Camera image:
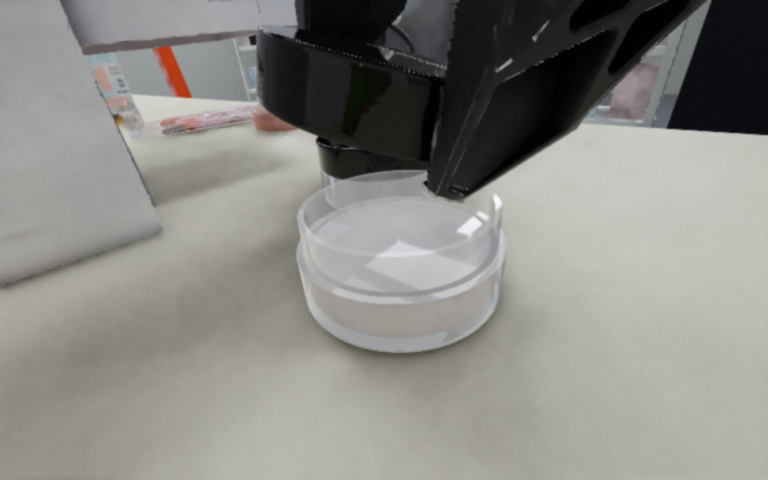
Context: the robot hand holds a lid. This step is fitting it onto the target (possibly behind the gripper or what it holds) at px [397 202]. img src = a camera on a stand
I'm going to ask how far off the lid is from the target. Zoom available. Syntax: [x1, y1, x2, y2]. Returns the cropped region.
[190, 0, 570, 380]
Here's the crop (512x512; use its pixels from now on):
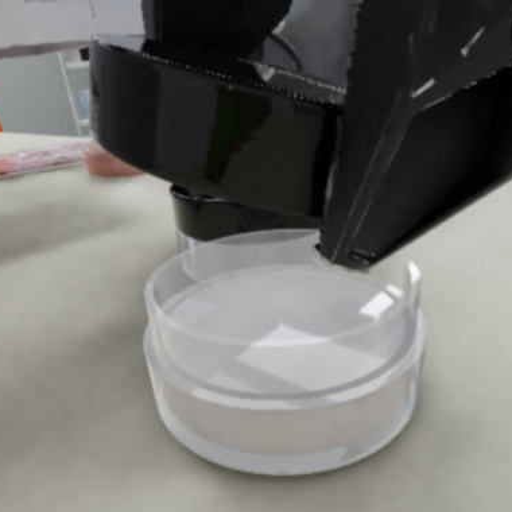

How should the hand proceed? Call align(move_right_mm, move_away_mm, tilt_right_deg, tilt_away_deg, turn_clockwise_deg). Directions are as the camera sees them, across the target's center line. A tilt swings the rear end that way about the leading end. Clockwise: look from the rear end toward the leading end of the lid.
align(1.1, 0.2, -15, 2, 0)

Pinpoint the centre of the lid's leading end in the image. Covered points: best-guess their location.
[267, 157]

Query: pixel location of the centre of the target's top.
[280, 272]

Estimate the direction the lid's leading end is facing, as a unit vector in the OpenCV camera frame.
[-0.20, 0.83, 0.52]

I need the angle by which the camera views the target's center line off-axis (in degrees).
66

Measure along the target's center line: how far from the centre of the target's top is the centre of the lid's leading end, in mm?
19.8 mm

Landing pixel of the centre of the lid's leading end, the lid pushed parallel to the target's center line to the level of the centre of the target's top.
[274, 273]

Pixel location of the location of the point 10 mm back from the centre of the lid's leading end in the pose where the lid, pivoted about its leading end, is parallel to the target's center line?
[263, 85]
